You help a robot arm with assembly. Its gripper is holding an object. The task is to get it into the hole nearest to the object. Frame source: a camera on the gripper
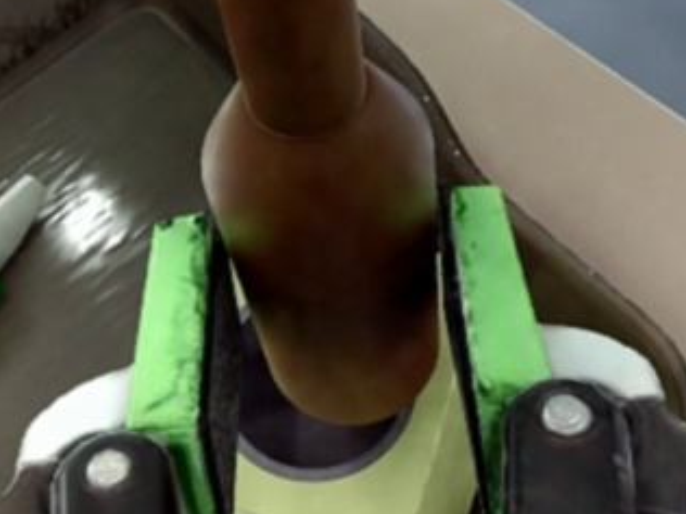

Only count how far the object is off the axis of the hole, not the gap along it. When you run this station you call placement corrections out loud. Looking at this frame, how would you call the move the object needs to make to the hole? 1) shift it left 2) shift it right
1
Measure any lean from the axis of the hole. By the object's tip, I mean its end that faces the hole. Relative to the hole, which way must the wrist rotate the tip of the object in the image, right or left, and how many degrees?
Left, 5 degrees
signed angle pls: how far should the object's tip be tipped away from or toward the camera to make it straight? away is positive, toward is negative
+4°
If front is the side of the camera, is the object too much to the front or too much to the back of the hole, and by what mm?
Too much to the back, 2 mm.
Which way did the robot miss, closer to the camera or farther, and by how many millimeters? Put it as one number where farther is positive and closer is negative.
+2 mm
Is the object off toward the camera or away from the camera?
away from the camera
